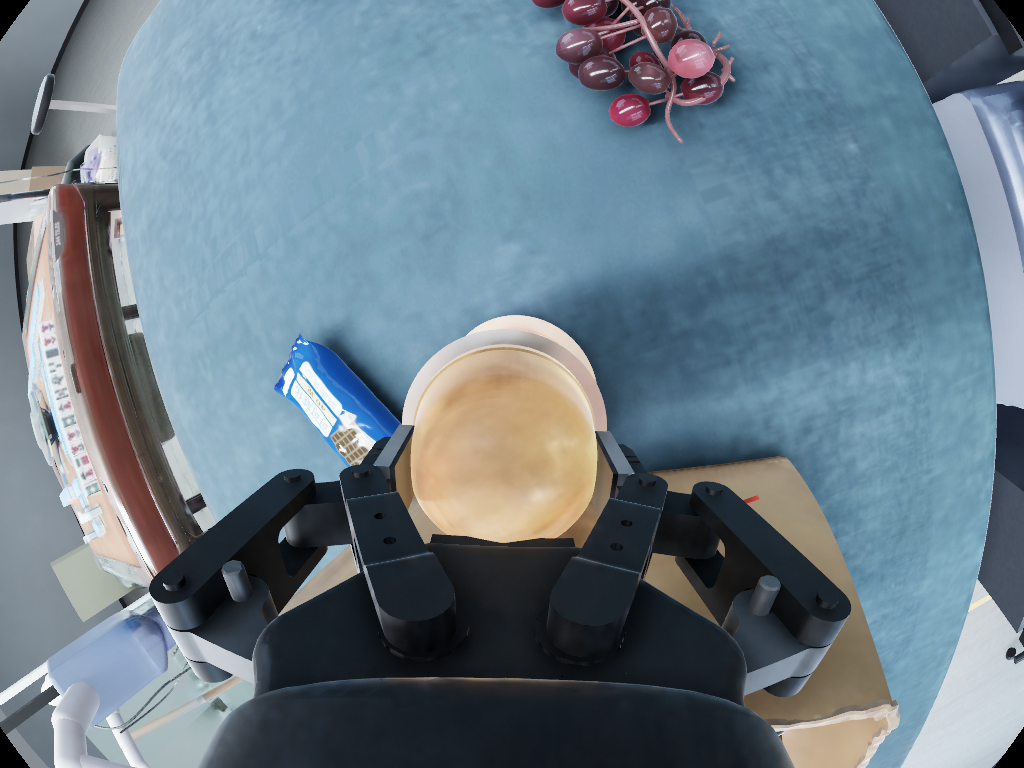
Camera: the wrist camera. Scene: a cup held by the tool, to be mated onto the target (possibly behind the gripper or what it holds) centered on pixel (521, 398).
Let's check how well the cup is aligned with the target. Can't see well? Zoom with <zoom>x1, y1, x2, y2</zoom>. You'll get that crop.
<zoom>370, 230, 740, 600</zoom>
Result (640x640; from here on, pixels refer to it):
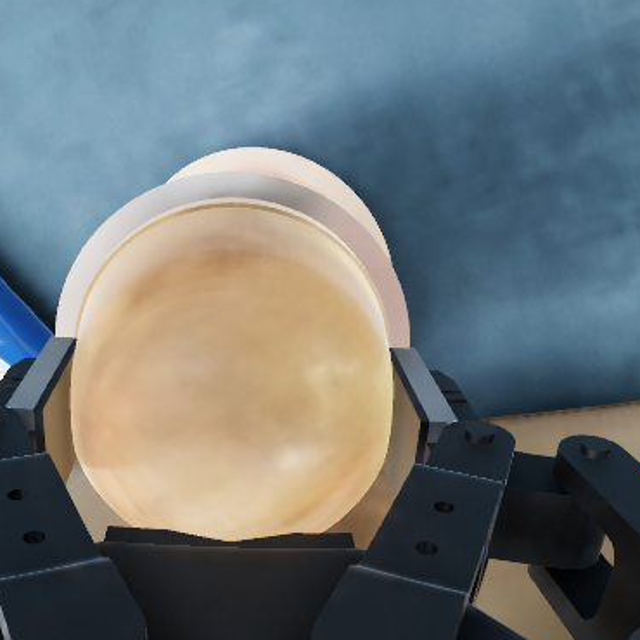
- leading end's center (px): x=239, y=357
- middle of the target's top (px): x=262, y=291
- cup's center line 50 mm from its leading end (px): x=241, y=460
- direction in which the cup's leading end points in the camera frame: [-0.01, -0.26, 0.96]
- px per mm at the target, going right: 3.0
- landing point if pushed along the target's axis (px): x=295, y=295

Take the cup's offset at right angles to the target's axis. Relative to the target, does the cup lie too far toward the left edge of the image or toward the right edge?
It lies too far toward the right edge.

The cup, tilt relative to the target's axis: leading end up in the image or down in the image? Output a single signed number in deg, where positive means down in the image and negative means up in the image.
0

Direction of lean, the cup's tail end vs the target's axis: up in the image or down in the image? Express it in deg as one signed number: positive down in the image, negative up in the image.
0

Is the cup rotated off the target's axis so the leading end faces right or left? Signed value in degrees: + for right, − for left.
-19
